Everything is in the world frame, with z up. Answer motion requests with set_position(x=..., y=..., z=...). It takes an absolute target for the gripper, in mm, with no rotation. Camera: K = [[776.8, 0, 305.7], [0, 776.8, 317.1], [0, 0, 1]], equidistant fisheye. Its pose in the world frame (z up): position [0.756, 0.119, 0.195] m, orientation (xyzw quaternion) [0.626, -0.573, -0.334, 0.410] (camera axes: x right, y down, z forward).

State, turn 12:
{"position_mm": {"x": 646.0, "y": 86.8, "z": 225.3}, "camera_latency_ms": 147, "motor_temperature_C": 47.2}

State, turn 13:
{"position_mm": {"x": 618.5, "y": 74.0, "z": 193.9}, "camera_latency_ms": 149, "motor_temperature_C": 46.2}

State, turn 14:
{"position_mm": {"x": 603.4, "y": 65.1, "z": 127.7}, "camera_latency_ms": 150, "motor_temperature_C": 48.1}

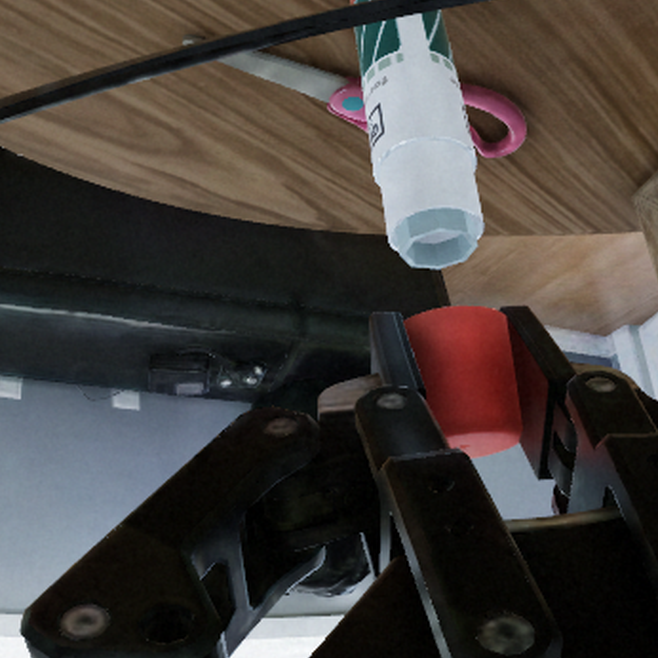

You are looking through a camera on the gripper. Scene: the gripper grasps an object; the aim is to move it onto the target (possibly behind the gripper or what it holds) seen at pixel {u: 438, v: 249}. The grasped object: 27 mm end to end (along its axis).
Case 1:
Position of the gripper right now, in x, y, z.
{"x": 603.4, "y": 65.1, "z": 127.7}
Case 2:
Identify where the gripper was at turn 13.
{"x": 618.5, "y": 74.0, "z": 193.9}
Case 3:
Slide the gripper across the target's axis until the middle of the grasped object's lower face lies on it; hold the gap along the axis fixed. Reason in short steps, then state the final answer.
Now at {"x": 603.4, "y": 65.1, "z": 127.7}
Move by {"x": -3.6, "y": -1.5, "z": 0.0}
x: 603.4 - 3.6 = 599.8
y: 65.1 - 1.5 = 63.6
z: 127.7 + 0.0 = 127.7
=> set_position(x=599.8, y=63.6, z=127.7)
